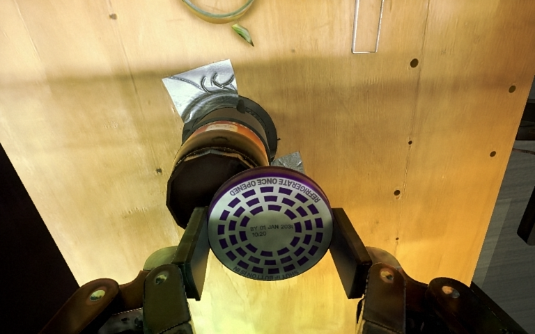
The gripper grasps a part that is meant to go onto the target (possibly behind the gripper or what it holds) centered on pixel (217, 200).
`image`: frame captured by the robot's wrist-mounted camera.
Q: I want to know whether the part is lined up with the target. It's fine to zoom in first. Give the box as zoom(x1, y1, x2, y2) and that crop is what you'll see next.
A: zoom(90, 40, 380, 330)
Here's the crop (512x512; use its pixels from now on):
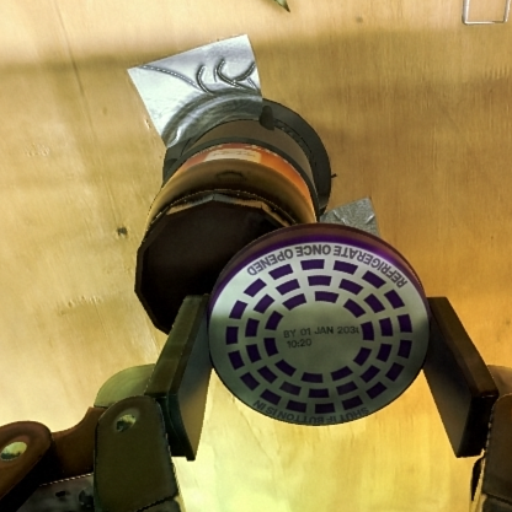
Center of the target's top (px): [224, 283]
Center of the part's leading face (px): [318, 323]
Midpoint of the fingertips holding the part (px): [317, 304]
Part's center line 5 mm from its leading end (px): [318, 333]
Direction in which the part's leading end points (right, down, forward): [-0.02, -0.37, 0.93]
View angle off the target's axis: 30°
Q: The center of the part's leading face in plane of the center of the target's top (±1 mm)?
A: No
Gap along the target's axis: 20 mm
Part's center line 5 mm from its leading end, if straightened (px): [320, 333]
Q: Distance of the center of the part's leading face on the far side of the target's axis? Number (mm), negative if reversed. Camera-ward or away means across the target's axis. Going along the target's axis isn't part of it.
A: +2
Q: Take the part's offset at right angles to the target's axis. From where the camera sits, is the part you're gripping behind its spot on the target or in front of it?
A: Behind
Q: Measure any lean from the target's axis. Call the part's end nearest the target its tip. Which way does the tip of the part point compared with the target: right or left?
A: Right
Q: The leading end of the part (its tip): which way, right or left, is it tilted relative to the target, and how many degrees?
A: Right, 4°
